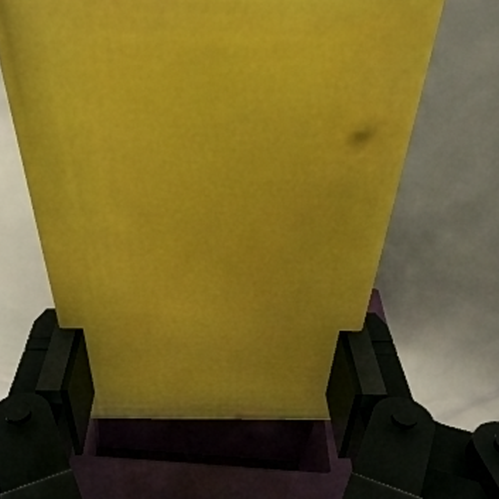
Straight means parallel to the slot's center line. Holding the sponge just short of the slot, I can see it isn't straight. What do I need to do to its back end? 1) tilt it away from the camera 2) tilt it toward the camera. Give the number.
2

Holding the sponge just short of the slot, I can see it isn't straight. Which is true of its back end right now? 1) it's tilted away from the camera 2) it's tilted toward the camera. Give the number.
1

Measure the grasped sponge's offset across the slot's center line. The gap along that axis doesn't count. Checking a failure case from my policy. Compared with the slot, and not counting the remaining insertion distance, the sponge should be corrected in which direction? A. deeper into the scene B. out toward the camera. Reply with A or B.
B

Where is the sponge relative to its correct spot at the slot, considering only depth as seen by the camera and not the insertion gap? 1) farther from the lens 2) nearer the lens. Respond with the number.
1

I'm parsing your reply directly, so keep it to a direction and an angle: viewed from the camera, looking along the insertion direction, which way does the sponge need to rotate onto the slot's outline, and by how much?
clockwise 2°

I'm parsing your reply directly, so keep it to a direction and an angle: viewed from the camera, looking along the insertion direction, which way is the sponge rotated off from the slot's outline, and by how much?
counterclockwise 2°

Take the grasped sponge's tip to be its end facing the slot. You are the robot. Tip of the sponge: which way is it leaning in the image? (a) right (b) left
a
